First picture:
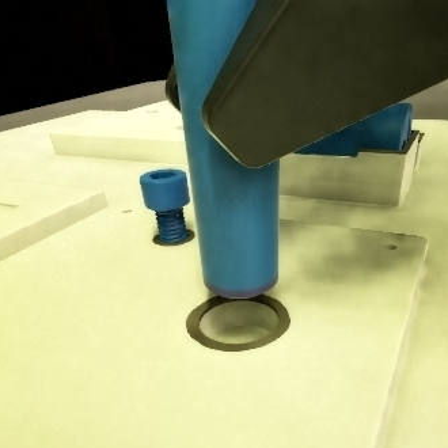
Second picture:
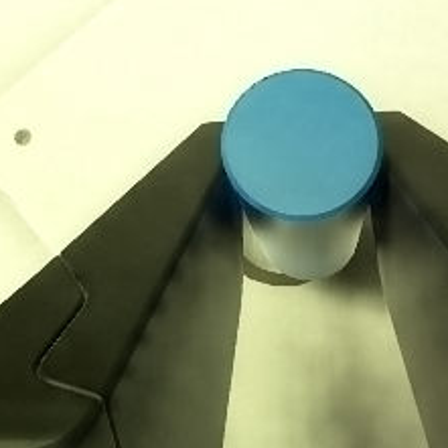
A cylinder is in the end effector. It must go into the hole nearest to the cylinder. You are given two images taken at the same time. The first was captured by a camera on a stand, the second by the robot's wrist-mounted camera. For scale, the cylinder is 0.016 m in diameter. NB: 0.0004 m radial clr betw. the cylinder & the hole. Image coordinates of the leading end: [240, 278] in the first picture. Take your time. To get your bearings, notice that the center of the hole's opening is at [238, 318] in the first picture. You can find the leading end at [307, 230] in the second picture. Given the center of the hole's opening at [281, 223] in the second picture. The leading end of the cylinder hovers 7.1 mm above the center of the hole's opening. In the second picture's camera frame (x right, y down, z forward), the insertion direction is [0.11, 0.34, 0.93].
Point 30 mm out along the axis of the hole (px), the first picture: [226, 175]
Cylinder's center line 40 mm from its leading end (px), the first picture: [227, 54]
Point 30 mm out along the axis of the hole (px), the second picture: [282, 180]
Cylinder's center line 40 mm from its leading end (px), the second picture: [302, 165]
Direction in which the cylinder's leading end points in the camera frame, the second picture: [0.17, 0.34, 0.93]
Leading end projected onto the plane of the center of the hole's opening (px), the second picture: [305, 237]
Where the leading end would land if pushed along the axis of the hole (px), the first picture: [243, 306]
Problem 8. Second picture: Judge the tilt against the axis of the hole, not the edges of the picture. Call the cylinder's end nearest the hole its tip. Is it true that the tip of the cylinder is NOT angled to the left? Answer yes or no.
yes
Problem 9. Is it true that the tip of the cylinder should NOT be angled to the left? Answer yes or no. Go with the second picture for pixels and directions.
no
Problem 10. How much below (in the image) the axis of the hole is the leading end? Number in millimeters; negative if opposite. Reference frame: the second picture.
3
